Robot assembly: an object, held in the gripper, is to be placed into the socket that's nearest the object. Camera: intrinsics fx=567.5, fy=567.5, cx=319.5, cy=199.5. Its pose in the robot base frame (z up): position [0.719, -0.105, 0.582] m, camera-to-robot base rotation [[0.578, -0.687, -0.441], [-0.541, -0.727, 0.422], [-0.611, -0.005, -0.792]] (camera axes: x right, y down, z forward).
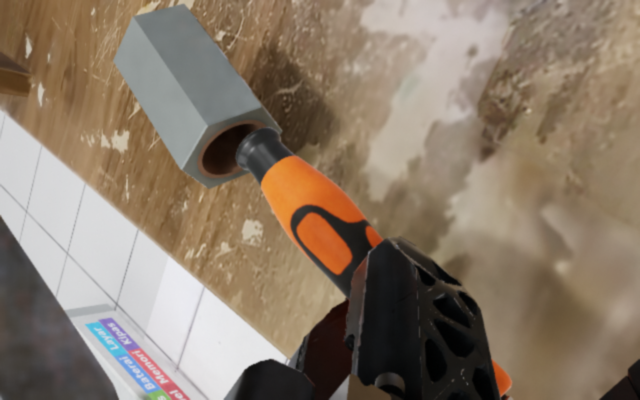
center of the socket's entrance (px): (234, 150)
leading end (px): (254, 143)
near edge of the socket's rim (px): (221, 133)
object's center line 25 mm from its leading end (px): (303, 199)
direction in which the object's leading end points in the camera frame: [-0.61, -0.68, 0.40]
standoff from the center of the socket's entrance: 0.0071 m
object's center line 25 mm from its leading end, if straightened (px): (296, 203)
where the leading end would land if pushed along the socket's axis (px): (243, 128)
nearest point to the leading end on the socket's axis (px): (244, 165)
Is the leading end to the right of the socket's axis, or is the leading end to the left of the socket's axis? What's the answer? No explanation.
right
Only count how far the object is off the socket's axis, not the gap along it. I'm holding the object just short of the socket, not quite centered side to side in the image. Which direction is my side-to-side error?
Rightward.
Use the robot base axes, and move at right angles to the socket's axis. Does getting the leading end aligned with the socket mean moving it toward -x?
yes
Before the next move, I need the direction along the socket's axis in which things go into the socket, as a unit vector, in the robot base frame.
[0.00, 1.00, 0.00]
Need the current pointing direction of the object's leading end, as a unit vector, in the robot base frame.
[-0.07, 1.00, 0.06]
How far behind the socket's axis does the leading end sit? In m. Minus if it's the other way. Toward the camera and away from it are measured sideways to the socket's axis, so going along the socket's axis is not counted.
-0.0070
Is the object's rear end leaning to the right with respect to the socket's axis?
yes
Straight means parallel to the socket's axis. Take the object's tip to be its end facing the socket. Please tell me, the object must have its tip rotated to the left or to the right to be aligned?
To the right.
